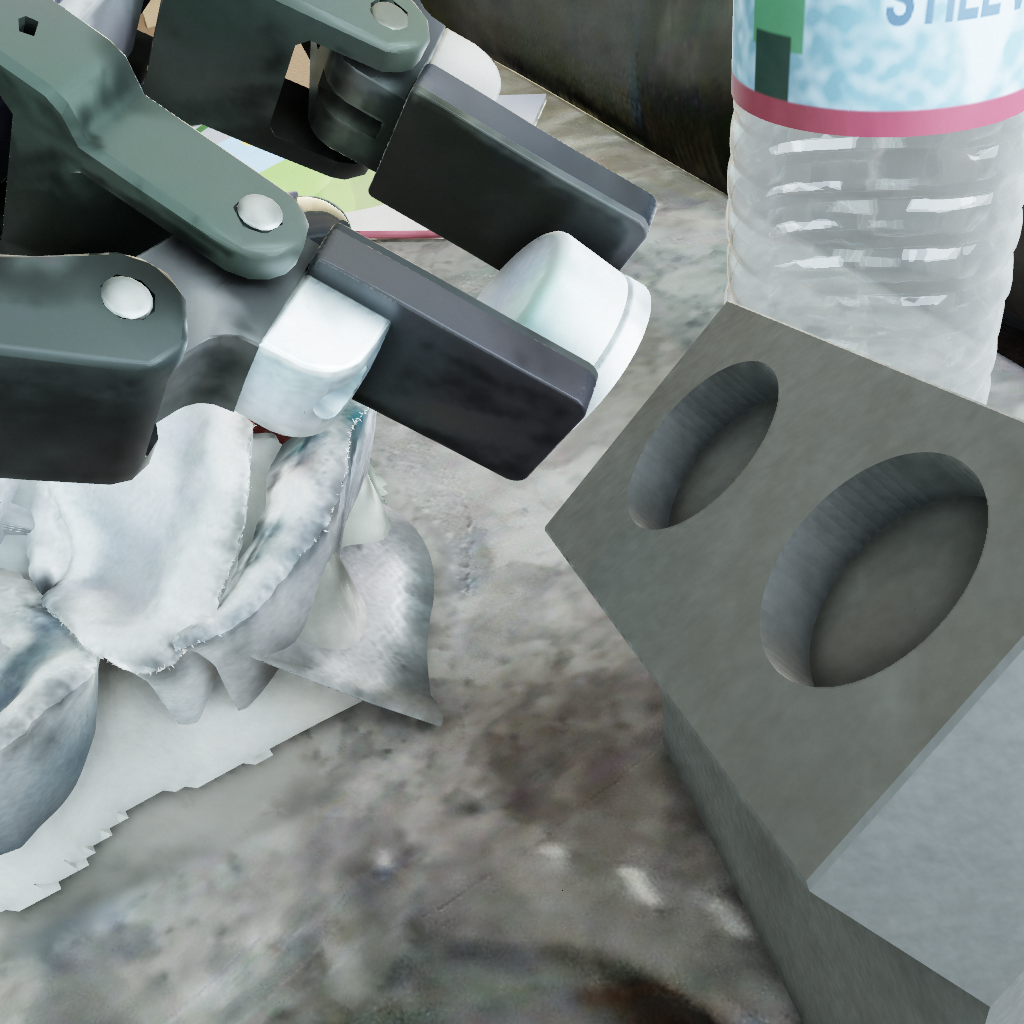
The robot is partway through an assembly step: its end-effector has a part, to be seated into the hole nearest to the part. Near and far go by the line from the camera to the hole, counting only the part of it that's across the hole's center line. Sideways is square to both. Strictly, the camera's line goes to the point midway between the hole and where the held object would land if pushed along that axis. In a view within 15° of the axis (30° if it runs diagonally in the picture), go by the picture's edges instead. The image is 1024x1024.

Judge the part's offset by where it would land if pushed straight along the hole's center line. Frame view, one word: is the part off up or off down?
down

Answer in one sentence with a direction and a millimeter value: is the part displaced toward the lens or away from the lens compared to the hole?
It is displaced 2 mm away from the lens.
